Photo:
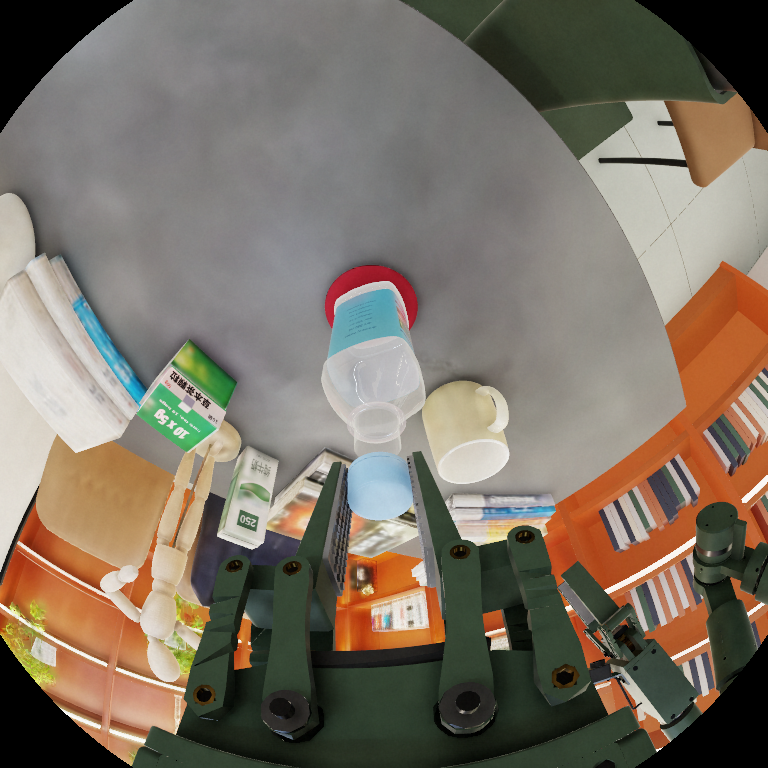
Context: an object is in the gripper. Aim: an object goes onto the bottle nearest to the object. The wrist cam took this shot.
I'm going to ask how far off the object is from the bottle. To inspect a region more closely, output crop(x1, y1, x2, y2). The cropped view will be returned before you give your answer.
crop(260, 360, 450, 550)
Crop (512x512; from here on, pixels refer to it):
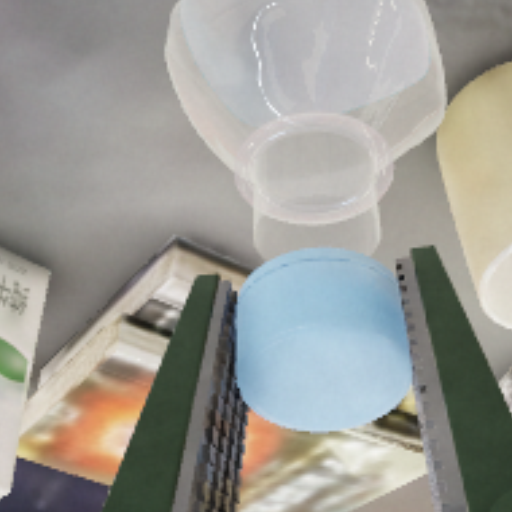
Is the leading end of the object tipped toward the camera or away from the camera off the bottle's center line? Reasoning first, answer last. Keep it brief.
If it were straight, the object would be seen about 56° from end-on
It's seen about 46° from end-on
Its tail end leans 56 - 46 = 10° toward the camera, so its leading end points away from the camera
Answer: Away
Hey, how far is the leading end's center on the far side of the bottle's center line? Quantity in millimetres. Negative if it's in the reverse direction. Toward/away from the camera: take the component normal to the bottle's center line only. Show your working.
Leading end at [320, 307], bottle at [314, 174]
Gap along the axis ≈ 31.2 mm
Pushed straight on, it lands at [314, 186]
Its miss has a component of 11.6 px away from the camera
Scale that way ≈ 3.22 px/mm
Offset = 11.6 / 3.22 = 3.6 mm
Answer: 3.6
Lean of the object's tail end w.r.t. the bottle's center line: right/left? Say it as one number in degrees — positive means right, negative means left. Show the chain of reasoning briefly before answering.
Leading end at [320, 307]
10 mm back along its center line: [323, 346]
If it were straight, that would be at [322, 351]
The difference has a component of 0.6 px right
At about 5.56 px/mm, that's 0.6 / 5.56 = 0.1 mm
Its tail end leans asin(0.1 / 10) = 1° that way, so its leading end points left
Answer: 1
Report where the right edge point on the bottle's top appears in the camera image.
[394, 170]
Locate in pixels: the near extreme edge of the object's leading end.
[317, 246]
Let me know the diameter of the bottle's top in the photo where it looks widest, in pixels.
160 px
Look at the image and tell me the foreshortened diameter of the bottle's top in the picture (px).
110 px
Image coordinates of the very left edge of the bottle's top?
[233, 177]
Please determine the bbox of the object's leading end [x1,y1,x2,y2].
[236, 245, 403, 360]
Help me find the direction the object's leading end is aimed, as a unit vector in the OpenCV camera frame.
[-0.06, -0.50, 0.86]
